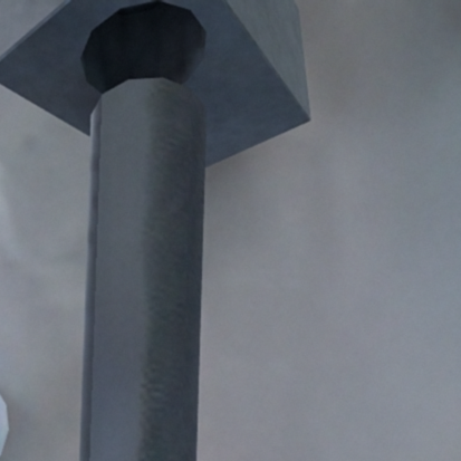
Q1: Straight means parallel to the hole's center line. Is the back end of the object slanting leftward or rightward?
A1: It slants leftward.
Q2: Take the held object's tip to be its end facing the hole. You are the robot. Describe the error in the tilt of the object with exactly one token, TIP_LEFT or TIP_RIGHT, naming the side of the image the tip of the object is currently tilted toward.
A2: TIP_RIGHT
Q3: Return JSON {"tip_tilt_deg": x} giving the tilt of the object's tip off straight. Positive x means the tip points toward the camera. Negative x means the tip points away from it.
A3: {"tip_tilt_deg": -4}
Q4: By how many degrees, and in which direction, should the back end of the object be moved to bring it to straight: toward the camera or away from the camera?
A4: 4°, away from the camera
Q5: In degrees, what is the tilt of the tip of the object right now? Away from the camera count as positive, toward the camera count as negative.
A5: +4°
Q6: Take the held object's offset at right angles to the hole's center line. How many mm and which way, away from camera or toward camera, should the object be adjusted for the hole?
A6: 4.2 mm toward the camera.
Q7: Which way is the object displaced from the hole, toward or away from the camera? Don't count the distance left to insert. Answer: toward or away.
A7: away
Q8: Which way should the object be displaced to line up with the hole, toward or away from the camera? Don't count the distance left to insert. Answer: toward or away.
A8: toward
